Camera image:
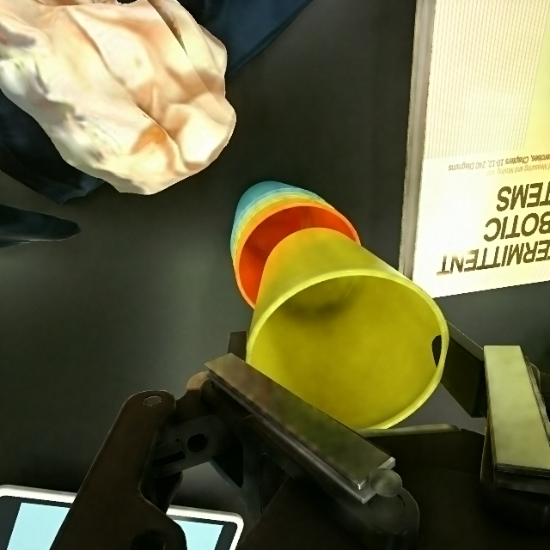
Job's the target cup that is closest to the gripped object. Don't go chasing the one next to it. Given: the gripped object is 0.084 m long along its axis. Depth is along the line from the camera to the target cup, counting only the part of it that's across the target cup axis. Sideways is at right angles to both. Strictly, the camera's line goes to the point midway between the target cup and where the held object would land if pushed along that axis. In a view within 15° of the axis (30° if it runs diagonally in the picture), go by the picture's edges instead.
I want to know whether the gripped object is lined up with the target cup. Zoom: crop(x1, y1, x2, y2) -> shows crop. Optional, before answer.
crop(190, 120, 490, 420)
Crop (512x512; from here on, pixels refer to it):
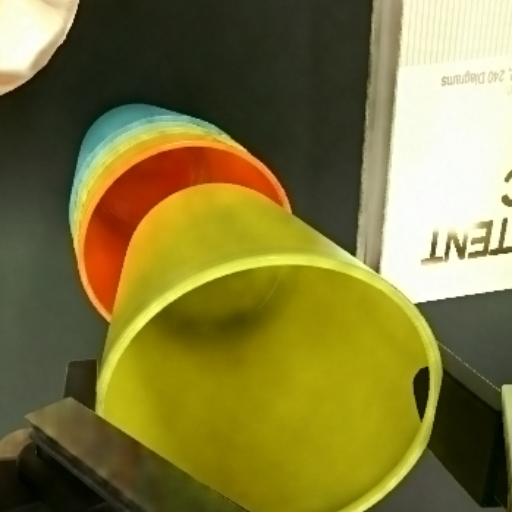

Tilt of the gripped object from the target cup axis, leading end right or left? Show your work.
Leading end at [210, 260]
50 mm back along its center line: [239, 337]
If it were straight, that would be at [258, 335]
The difference has a component of 17.2 px left
At about 3.78 px/mm, that's 17.2 / 3.78 = 4.6 mm
Its back end leans asin(4.6 / 50) = 5° that way, so its leading end points right
Final answer: Right

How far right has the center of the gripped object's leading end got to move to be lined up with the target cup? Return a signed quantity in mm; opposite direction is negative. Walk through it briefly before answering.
Leading end at [210, 260], target cup at [188, 249]
Gap along the axis ≈ 13.5 mm
Pushed straight in, it lands at [200, 245]
Its miss has a component of 12.3 px right
Scale that way ≈ 2.86 px/mm
Offset = 12.3 / 2.86 = 4.3 mm
Final answer: -4.3
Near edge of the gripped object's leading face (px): [171, 197]
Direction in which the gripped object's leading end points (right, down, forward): [-0.07, -0.41, 0.91]
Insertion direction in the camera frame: [-0.17, -0.40, 0.90]
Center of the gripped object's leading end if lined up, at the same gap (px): [197, 265]
